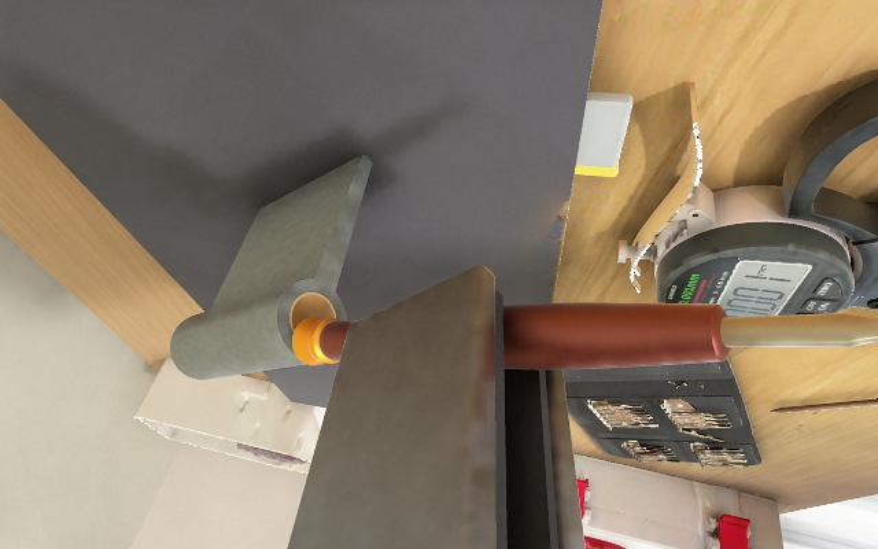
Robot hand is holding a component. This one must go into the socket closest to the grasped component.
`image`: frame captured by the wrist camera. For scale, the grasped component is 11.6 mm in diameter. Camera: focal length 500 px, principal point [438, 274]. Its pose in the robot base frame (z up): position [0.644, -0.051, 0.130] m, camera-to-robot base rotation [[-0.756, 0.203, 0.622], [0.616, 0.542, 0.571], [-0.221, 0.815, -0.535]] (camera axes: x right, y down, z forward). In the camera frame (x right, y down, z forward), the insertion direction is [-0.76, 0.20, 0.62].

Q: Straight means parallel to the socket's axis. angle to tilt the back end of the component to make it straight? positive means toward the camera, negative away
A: -6°

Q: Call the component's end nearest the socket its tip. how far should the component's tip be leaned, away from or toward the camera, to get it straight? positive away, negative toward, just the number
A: -6°

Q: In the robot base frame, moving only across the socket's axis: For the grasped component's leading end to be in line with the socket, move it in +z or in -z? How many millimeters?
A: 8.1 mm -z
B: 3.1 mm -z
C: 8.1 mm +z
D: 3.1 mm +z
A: A

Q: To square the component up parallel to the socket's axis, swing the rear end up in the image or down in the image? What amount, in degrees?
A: 5° up

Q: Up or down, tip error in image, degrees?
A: Up 5°

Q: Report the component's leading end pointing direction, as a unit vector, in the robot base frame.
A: [0.99, 0.03, -0.14]

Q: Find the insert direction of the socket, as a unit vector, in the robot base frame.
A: [1.00, 0.00, 0.00]

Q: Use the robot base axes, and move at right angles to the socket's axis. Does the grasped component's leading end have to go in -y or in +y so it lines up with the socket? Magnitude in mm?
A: 1.8 mm +y

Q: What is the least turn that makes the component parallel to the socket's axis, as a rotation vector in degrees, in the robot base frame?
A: [0, -8, -1]

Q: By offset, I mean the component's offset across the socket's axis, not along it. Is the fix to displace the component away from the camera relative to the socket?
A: Yes

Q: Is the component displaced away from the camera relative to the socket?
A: No
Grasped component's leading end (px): [312, 341]
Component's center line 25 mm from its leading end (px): [375, 339]
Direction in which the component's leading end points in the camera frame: [-0.70, 0.10, 0.70]
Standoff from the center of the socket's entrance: 6.4 mm
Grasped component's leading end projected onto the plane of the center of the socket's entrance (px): [297, 344]
